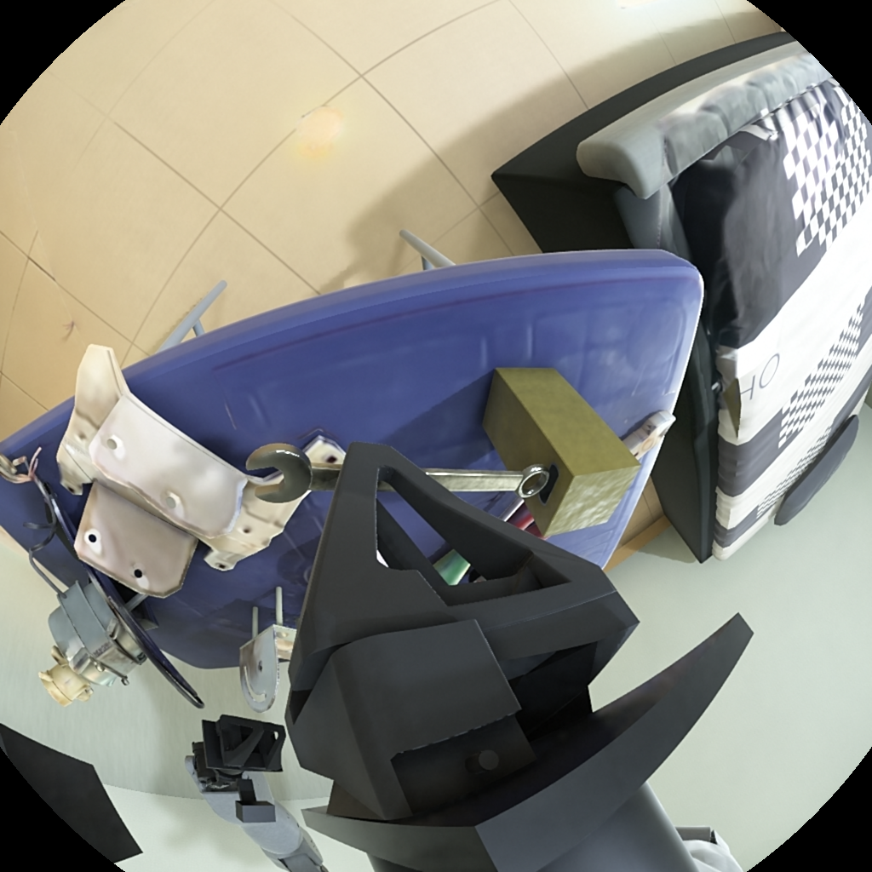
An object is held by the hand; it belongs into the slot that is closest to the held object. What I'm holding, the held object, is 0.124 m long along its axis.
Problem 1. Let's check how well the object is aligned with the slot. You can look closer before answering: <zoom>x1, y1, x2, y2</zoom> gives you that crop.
<zoom>400, 380, 600, 580</zoom>
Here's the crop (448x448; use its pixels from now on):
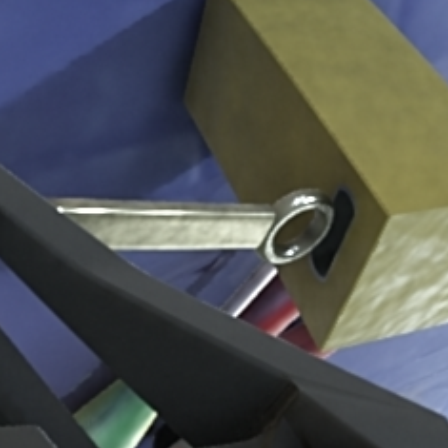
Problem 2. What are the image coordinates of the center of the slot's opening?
(331, 233)
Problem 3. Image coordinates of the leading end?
(326, 226)
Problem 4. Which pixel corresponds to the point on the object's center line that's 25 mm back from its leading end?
(232, 227)
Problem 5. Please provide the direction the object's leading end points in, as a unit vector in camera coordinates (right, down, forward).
[0.87, 0.07, 0.48]
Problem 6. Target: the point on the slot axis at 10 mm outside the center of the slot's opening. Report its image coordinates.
(289, 240)
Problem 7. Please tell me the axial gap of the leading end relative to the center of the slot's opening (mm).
1.1
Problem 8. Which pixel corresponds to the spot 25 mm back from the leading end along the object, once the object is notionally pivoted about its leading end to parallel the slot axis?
(215, 241)
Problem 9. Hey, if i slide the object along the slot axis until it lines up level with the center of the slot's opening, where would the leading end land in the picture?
(330, 225)
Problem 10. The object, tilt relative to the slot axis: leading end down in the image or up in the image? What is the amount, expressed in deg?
5 deg down
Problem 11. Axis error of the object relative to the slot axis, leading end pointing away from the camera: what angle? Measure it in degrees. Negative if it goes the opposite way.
15
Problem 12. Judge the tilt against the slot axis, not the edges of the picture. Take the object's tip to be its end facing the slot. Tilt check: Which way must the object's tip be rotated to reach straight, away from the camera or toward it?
The tip must be rotated 15° toward the camera.
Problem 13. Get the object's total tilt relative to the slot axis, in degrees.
15
